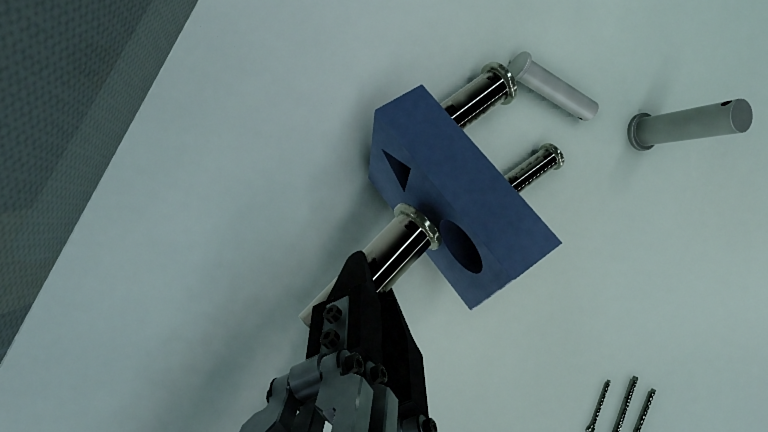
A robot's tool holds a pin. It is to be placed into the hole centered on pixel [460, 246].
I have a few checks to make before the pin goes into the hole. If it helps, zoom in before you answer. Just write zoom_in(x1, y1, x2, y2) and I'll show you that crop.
zoom_in(320, 140, 500, 320)
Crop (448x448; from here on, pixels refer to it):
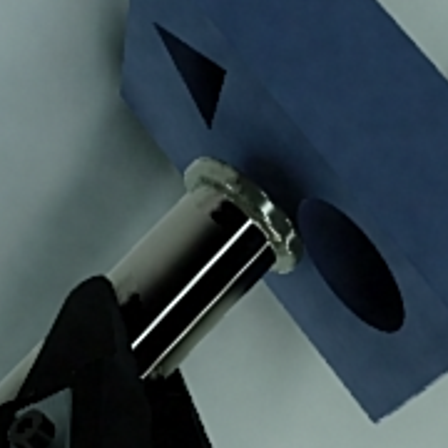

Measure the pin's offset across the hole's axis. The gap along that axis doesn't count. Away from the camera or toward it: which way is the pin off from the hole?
away
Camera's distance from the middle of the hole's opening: 19.0 cm
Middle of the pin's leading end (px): x=250, y=207
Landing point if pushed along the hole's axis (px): x=275, y=191
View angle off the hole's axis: 68°
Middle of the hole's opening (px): x=348, y=265
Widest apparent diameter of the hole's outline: 161 px
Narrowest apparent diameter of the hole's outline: 60 px
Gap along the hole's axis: 5.6 mm
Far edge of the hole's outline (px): x=323, y=278
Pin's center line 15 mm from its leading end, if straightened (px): x=183, y=252
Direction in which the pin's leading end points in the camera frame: [0.68, -0.68, 0.26]
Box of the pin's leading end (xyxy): [197, 154, 306, 259]
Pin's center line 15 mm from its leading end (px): x=193, y=266
